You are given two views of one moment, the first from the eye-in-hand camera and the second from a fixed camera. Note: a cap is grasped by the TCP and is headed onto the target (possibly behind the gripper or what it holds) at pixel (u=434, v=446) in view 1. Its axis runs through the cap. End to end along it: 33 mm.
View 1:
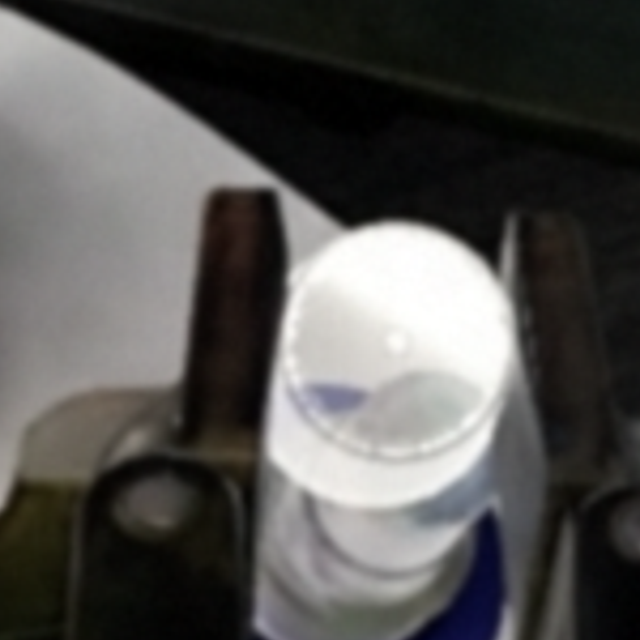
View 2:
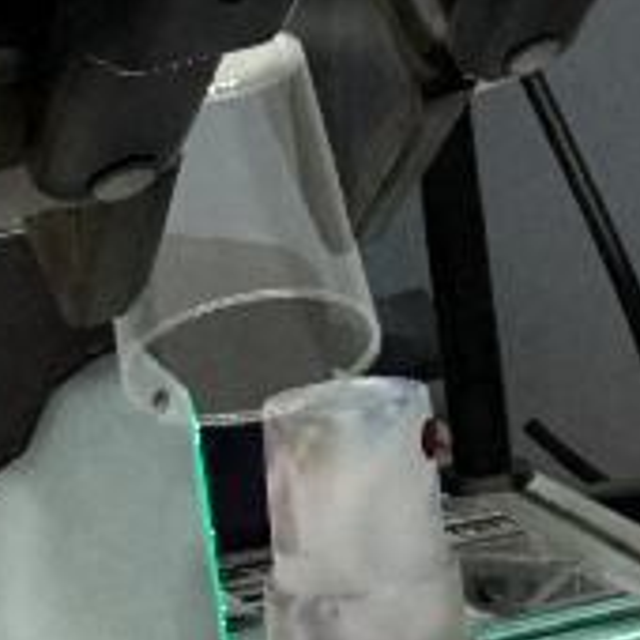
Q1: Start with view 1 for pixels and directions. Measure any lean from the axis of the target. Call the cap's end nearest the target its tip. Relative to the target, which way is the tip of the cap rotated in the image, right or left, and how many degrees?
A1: Right, 10.4 degrees

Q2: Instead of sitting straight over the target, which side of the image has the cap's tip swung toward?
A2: Right

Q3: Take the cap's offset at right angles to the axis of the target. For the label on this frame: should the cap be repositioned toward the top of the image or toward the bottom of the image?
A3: Bottom

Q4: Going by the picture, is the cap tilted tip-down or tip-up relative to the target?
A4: tip-up

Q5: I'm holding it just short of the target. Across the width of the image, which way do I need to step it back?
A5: To the right.

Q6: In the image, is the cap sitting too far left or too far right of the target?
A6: Left
